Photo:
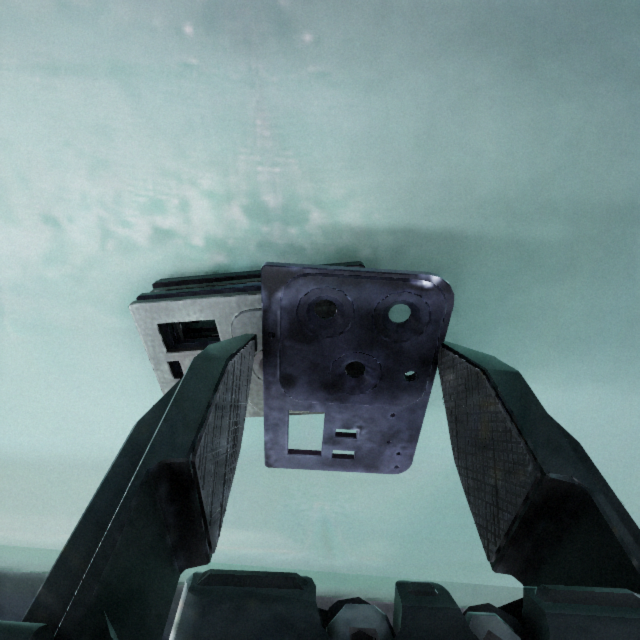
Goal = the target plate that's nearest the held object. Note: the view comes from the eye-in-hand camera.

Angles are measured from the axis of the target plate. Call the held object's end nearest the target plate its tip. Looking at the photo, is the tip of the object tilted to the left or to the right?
To the left.
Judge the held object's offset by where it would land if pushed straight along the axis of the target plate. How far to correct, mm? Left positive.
15.0 mm
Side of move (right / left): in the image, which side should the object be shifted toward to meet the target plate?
Left
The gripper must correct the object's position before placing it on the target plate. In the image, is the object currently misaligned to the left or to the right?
To the right
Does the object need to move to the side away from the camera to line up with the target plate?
Yes
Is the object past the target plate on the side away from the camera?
No
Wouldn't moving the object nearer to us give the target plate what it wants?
No
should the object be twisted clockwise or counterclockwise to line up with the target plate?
counterclockwise
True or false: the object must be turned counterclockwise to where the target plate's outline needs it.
True
